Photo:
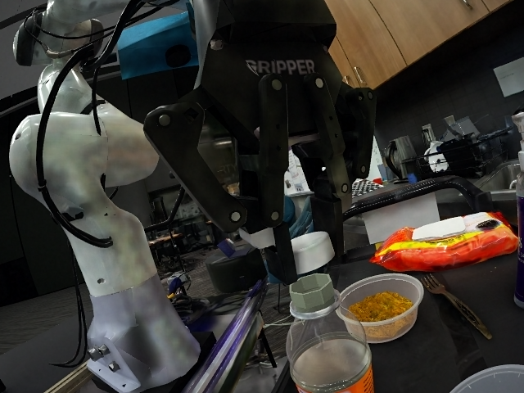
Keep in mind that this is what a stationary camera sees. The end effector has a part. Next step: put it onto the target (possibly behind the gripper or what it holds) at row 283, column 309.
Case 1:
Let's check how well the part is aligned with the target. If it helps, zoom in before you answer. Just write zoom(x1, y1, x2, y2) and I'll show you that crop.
zoom(250, 200, 360, 310)
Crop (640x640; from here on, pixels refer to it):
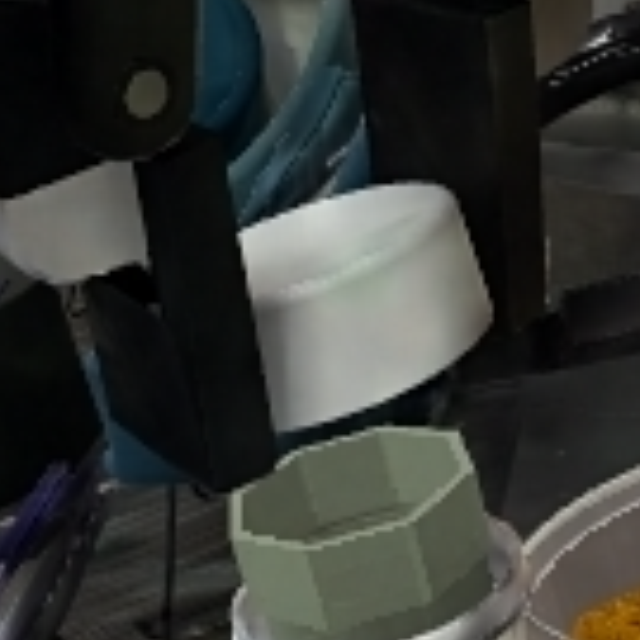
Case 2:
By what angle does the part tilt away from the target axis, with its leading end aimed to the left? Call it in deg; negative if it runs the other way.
-4
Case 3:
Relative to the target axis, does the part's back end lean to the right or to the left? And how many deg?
Left, 4°
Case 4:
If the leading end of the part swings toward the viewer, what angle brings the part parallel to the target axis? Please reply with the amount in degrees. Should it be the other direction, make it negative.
-1
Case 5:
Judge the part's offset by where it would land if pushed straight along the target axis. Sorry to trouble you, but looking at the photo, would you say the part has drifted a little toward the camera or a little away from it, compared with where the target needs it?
toward
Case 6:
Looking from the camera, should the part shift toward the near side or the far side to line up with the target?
Far side
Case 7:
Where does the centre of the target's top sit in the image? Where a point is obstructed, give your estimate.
x=348, y=483
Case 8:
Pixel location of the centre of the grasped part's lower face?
x=336, y=360
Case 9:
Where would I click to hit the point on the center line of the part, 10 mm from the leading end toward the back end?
x=306, y=275
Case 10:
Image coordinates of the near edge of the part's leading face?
x=353, y=415
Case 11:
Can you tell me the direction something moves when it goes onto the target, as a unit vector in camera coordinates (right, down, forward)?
[0.29, 0.96, 0.02]
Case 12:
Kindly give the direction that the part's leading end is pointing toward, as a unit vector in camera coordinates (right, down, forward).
[0.35, 0.93, -0.01]
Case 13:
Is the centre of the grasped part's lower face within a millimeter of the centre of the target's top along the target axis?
No
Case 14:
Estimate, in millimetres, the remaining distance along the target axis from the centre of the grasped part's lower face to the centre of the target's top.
15.5 mm
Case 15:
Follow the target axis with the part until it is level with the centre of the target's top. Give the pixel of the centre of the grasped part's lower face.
x=371, y=487
